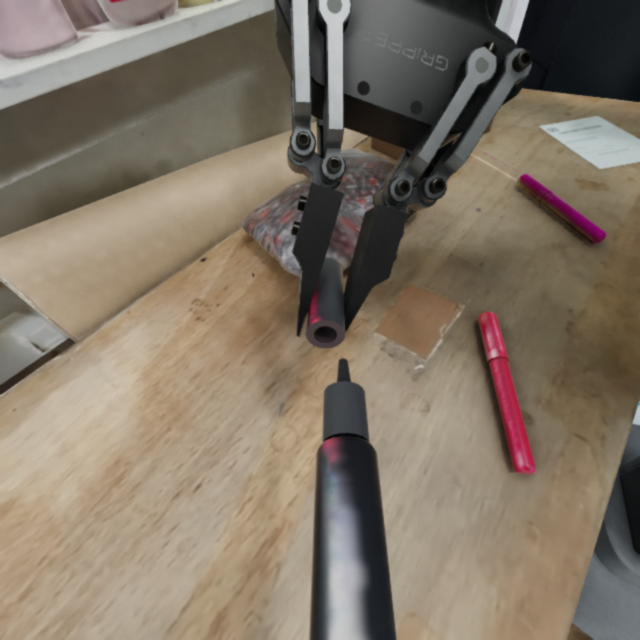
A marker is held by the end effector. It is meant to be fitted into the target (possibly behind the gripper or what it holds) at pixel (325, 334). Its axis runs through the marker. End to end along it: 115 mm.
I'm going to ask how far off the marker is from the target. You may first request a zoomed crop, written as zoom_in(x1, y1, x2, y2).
zoom_in(250, 220, 460, 430)
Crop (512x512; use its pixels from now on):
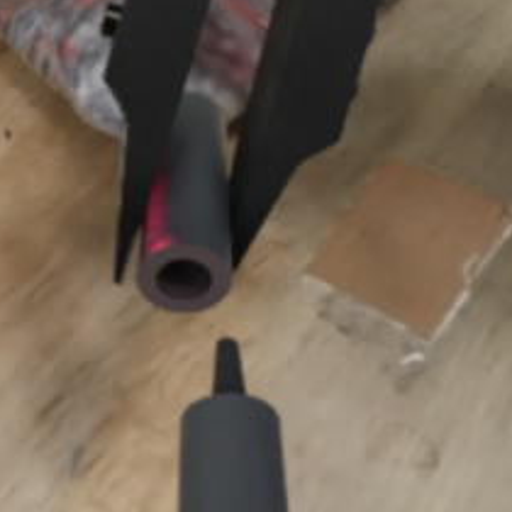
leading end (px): (226,343)
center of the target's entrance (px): (184,280)
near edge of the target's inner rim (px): (183,258)
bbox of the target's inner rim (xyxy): [155, 259, 212, 299]
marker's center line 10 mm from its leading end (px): (229,407)
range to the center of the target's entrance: 12.1 cm
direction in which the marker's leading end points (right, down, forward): [0.03, -0.66, 0.75]
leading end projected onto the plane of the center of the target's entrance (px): (223,230)

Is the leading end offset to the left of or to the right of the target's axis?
right

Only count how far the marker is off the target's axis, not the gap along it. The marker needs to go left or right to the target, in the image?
Left

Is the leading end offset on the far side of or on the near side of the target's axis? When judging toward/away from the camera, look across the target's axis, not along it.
near side
